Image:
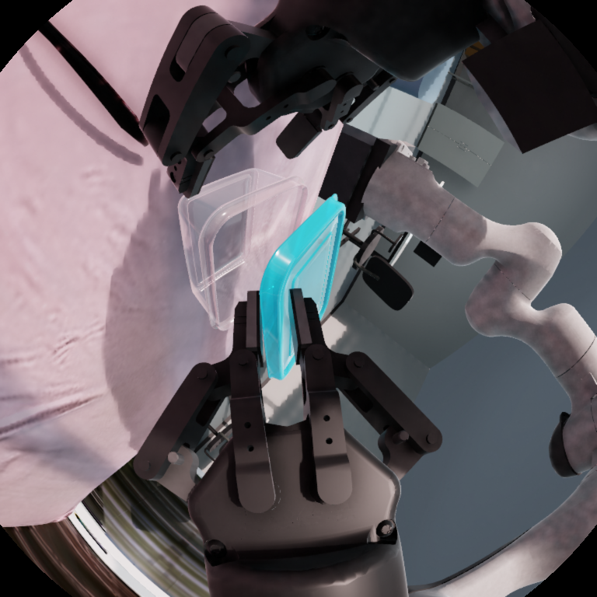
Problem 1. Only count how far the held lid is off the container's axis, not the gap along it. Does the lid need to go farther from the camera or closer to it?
Closer to the camera, by 5.8 mm.
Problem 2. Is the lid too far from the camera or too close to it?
Too far from the camera, by 5.8 mm.
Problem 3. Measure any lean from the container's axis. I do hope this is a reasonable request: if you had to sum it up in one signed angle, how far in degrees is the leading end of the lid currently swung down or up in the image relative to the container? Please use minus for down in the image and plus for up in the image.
-14°
